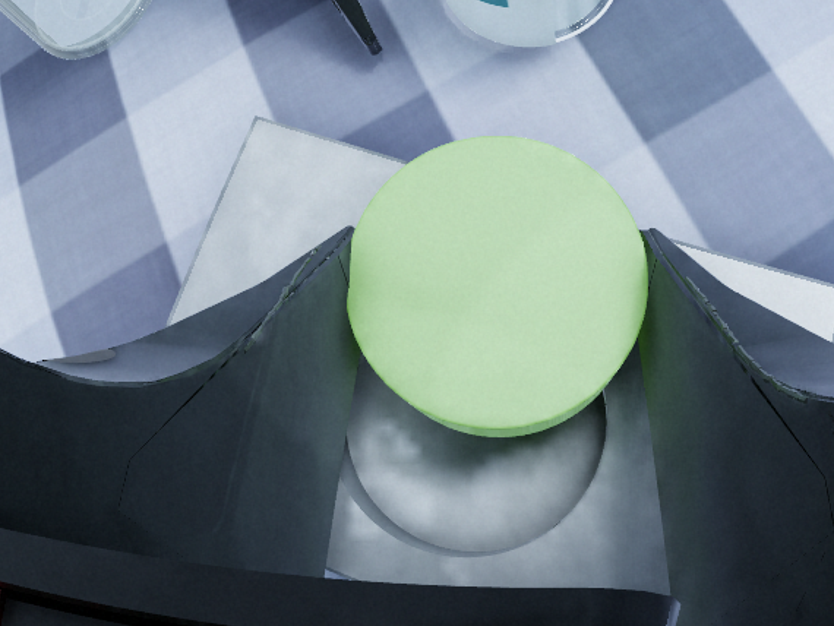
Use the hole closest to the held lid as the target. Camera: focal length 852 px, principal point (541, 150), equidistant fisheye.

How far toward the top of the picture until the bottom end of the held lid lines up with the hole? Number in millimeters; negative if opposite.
-21

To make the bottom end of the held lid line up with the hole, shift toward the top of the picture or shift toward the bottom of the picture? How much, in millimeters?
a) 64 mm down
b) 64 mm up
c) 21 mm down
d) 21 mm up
c

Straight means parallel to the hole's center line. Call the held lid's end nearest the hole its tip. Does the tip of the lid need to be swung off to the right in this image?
Yes.
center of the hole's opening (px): (463, 416)
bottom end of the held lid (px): (499, 303)
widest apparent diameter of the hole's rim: 280 px
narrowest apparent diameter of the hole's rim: 277 px
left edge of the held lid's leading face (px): (367, 301)
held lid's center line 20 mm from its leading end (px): (495, 277)
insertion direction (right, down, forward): [0.07, 0.37, 0.93]
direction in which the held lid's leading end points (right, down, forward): [-0.02, 0.39, 0.92]
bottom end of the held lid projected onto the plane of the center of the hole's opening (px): (502, 309)
